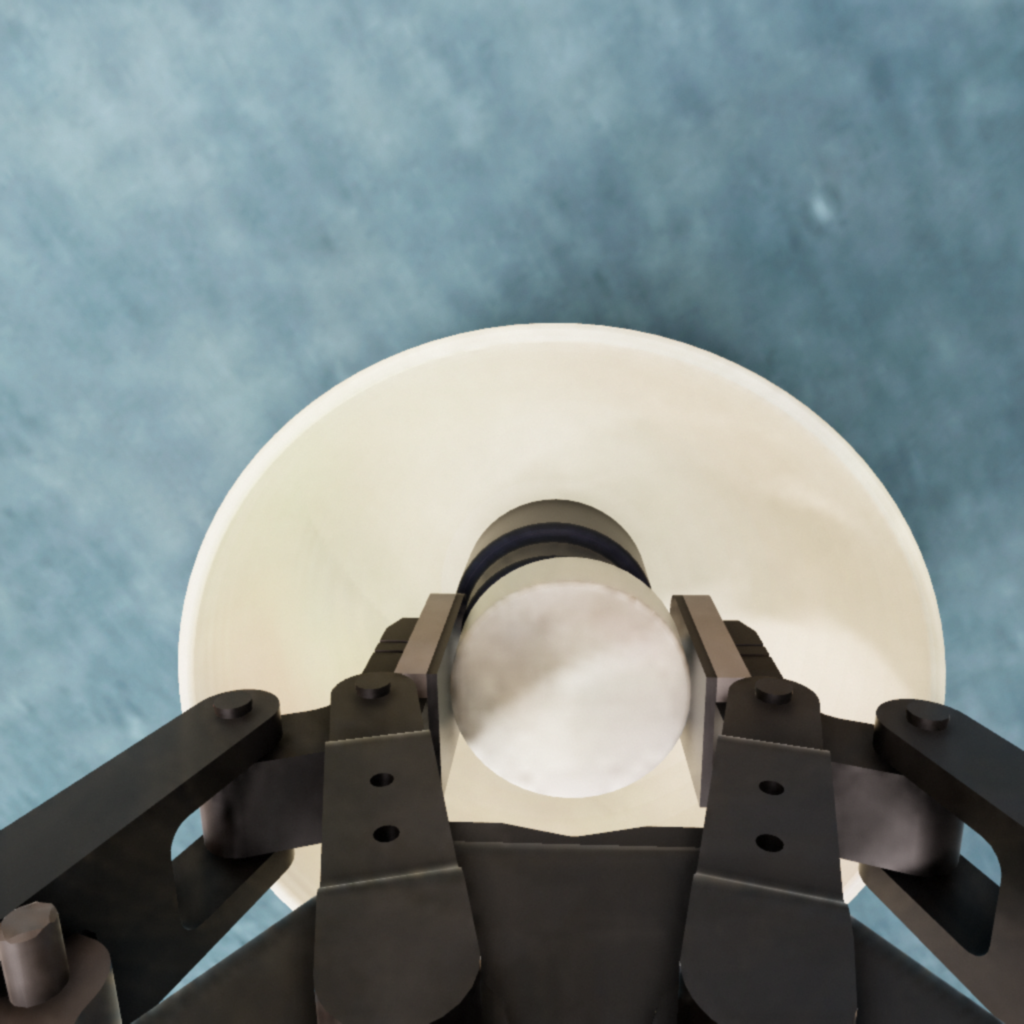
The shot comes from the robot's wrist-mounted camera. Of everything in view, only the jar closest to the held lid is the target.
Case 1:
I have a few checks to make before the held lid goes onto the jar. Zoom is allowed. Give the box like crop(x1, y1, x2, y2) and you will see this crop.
crop(390, 470, 780, 860)
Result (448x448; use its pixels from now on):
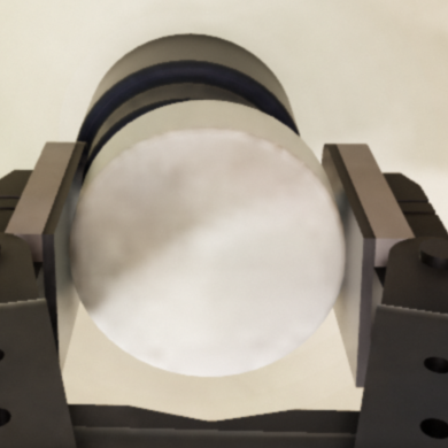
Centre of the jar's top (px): x=187, y=205
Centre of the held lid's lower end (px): x=205, y=219
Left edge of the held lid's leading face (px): x=78, y=217
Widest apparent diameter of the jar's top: 214 px
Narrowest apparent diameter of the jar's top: 192 px
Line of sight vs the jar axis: 26 deg
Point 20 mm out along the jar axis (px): x=185, y=269
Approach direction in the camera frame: [0.06, -0.28, 0.96]
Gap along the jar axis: 1.9 mm
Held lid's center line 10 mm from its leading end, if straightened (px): x=206, y=250
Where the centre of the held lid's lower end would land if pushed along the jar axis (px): x=205, y=214
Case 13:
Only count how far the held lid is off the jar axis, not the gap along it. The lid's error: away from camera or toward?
Away from the camera.
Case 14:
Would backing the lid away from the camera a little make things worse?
Yes
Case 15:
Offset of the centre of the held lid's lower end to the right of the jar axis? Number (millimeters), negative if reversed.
2.9
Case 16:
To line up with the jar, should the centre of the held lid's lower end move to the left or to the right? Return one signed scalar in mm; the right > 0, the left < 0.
-2.9
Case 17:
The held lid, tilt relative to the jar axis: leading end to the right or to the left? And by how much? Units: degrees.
0 deg
